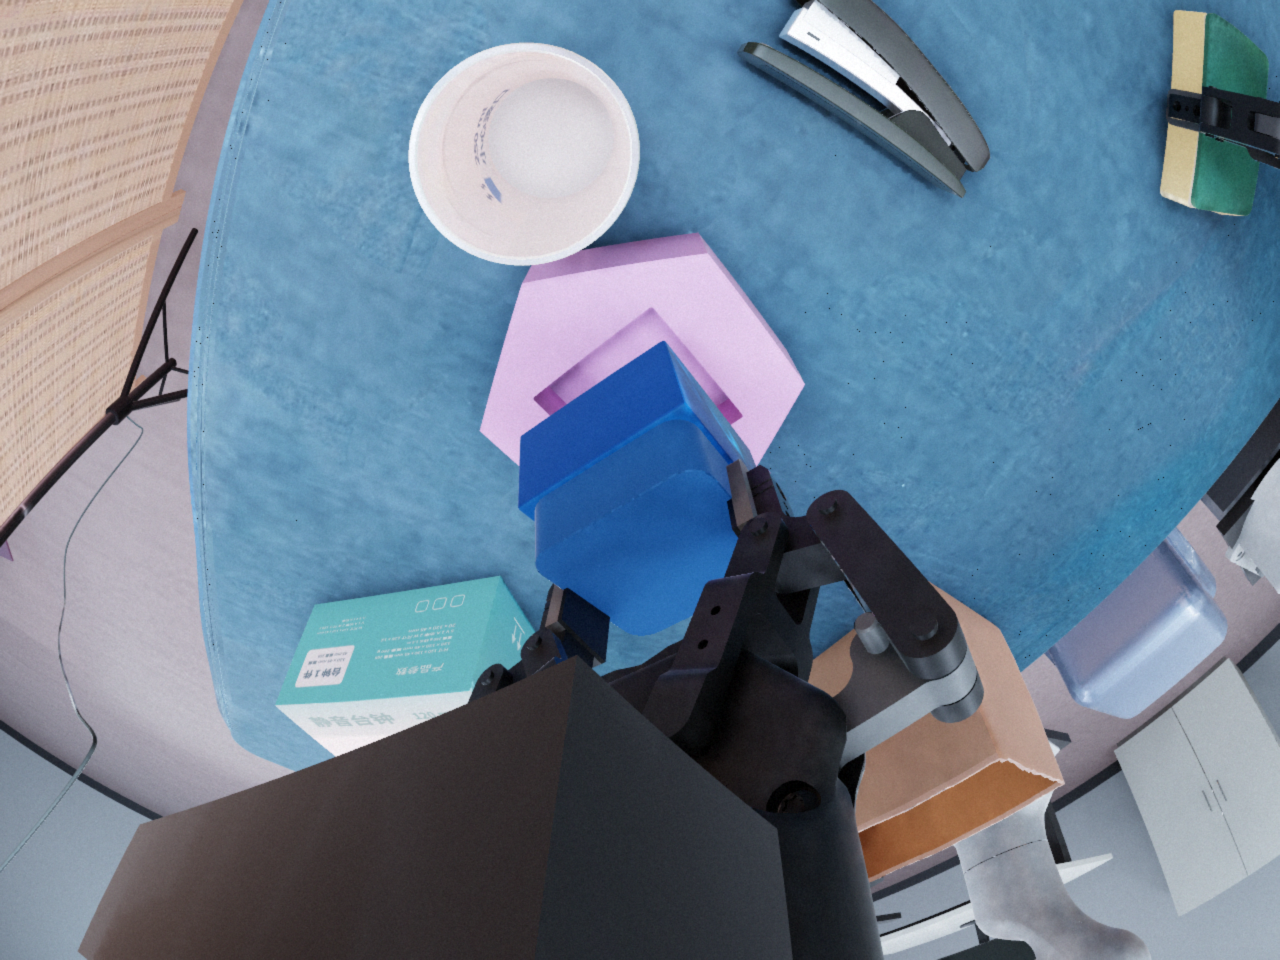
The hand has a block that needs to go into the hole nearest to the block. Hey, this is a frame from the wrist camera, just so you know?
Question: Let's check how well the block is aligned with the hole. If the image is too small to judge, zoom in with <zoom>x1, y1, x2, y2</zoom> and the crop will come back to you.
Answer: <zoom>330, 100, 830, 600</zoom>
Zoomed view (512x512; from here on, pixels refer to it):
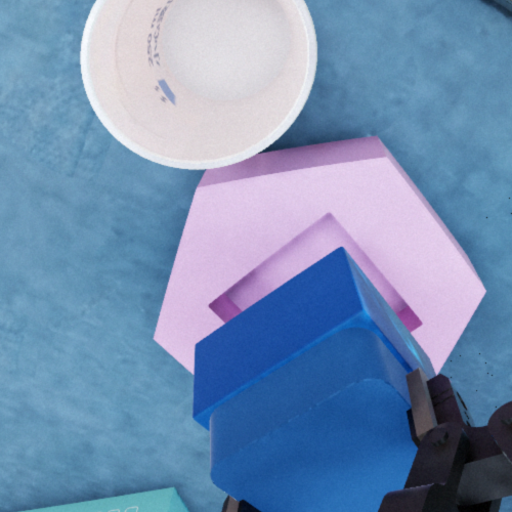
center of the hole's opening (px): (316, 314)
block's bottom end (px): (317, 352)
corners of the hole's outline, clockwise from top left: (207, 305), (329, 211), (423, 324), (306, 400)
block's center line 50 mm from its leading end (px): (337, 451)
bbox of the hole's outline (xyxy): [207, 211, 423, 400]
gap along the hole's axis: 49.8 mm
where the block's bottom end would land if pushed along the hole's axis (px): (315, 290)
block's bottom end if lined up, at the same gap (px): (318, 378)

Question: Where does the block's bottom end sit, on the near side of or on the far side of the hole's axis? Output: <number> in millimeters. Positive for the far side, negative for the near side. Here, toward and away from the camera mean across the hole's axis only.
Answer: -12.2

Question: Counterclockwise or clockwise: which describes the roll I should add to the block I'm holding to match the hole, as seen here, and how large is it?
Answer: Counterclockwise, 4°.

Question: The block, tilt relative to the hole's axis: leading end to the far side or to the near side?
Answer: near side

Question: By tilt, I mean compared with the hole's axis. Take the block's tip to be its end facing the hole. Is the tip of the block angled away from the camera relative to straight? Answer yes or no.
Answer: no
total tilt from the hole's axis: 9 degrees
